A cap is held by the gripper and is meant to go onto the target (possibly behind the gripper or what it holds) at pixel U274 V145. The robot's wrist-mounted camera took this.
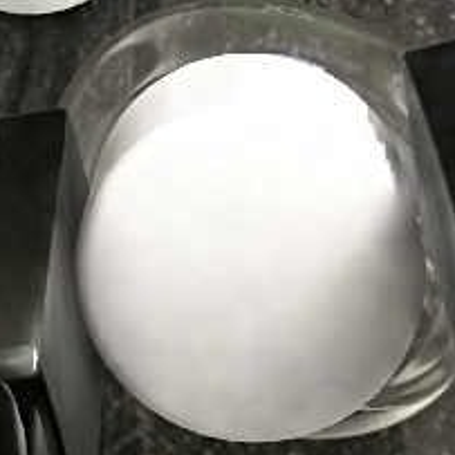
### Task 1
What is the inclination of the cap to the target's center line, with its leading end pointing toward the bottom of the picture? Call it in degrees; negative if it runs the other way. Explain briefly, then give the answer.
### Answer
Leading end at (249, 208)
10 mm back along its center line: (249, 246)
If it were straight, that would be at (250, 195)
The difference has a component of 49.6 px toward the bottom of the picture
At about 10.98 px/mm, that's 49.6 / 10.98 = 4.5 mm
Its tail end leans asin(4.5 / 10) = 27° that way, so its leading end points toward the top of the picture
Final answer: -27

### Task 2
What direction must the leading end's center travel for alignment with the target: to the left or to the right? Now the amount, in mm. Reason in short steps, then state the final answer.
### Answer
Leading end at (249, 208), target at (274, 145)
Gap along the axis ≈ 11.6 mm
Pushed straight on, it lands at (248, 220)
Its miss has a component of 28.0 px to the left
Scale that way ≈ 9.19 px/mm
Offset = 28.0 / 9.19 = 3.0 mm
Final answer: 3.0 mm right

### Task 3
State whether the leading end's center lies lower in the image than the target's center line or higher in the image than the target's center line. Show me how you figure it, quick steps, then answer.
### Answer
Leading end at (249, 208), target at (274, 145)
Gap along the axis ≈ 11.6 mm
Pushed straight on, it lands at (248, 220)
Its miss has a component of 74.8 px toward the bottom of the picture
Scale that way ≈ 9.37 px/mm
Offset = 74.8 / 9.37 = 8.0 mm
Final answer: Lower

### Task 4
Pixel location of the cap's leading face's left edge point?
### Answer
(92, 207)

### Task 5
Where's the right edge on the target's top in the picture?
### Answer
(370, 144)

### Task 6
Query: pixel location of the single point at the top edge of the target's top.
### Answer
(271, 51)

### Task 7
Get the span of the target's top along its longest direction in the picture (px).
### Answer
193

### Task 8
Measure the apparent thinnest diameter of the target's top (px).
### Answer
185

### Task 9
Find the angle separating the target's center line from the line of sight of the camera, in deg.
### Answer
9

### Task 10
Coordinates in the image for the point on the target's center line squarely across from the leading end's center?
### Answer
(277, 127)
